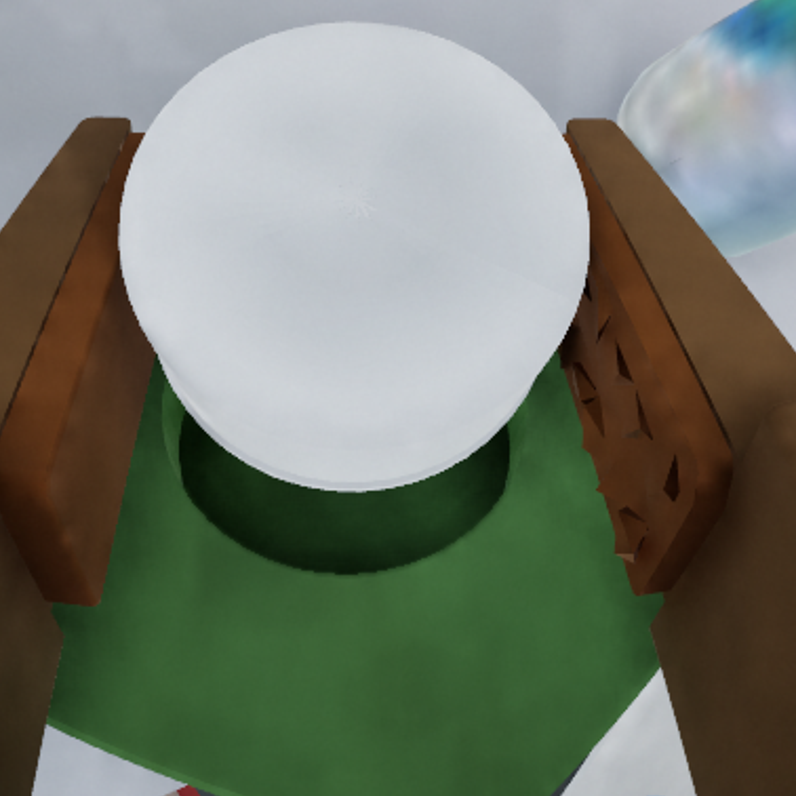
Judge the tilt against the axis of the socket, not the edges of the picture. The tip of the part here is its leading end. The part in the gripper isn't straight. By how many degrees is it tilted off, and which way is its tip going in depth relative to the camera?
13.6°, tip away from the camera
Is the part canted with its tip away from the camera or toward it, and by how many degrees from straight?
Tip away from the camera, 13.6°
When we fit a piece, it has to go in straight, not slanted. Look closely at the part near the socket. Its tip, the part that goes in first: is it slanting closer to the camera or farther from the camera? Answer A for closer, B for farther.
B
